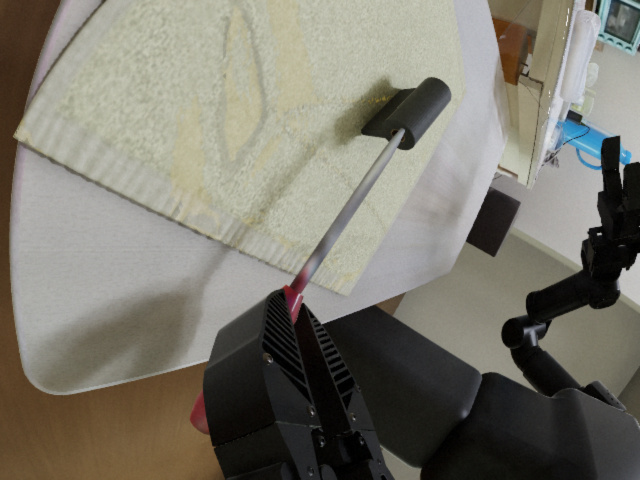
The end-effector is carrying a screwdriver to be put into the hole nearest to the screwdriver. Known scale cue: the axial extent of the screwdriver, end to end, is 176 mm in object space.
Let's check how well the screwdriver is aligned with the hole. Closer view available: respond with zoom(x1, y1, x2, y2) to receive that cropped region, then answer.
zoom(340, 110, 440, 210)
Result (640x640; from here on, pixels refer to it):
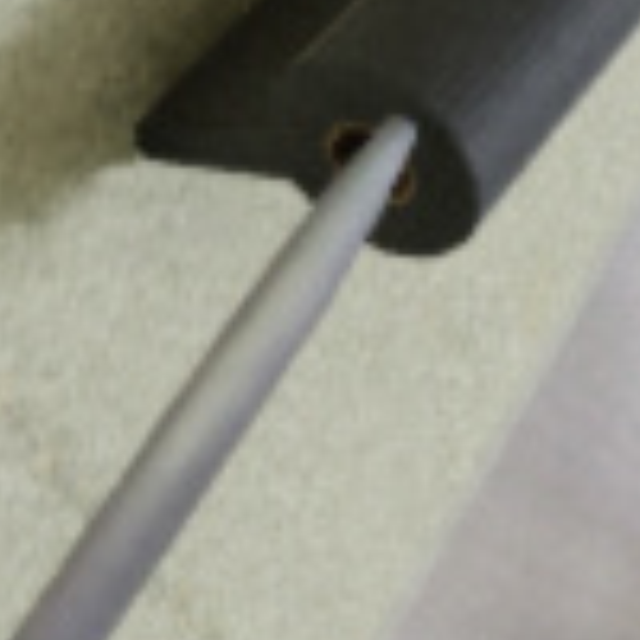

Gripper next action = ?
Swing the screwdriver's tail end 5 degrees to the left and 5 degrees toward the viewer, pivoting on its leading end. Move the screwdriver 10 mm away from the viewer. Then push it straight in.

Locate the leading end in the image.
(404, 125)

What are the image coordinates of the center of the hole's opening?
(369, 163)

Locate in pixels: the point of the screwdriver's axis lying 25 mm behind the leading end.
(252, 347)

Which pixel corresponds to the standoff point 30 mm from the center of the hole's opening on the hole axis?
(173, 388)

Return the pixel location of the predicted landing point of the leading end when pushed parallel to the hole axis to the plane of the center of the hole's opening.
(418, 108)
